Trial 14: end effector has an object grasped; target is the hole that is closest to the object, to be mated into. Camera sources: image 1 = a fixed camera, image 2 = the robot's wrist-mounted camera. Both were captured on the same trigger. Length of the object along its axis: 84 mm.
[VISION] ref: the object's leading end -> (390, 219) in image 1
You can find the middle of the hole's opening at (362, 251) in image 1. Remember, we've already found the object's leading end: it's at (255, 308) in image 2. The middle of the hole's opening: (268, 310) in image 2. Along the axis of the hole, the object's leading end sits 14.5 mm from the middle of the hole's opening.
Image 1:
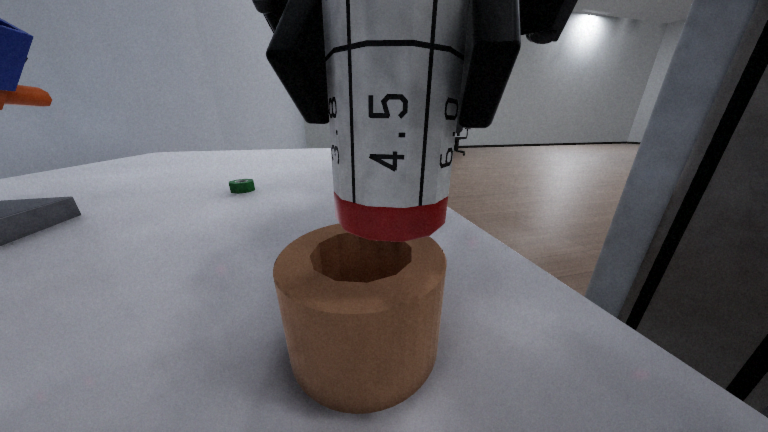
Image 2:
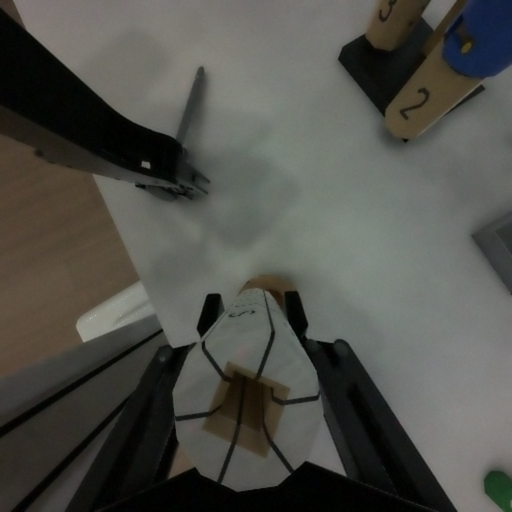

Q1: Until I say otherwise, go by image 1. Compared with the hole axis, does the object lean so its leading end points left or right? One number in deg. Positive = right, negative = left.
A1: -1
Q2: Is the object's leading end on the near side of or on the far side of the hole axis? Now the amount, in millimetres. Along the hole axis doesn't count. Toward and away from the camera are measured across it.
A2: Near side, 7 mm
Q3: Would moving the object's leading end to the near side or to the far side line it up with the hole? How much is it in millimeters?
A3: Far side, 7 mm
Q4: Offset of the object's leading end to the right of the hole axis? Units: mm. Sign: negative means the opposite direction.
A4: 9
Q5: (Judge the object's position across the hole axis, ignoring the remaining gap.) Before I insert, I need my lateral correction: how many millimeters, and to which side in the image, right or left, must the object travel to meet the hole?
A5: 9 mm, left
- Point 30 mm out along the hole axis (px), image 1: (358, 161)
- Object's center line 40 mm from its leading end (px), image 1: (394, 58)
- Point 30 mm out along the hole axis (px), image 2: (272, 321)
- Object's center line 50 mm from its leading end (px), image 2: (252, 337)
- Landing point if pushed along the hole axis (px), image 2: (255, 304)
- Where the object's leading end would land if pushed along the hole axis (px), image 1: (389, 262)
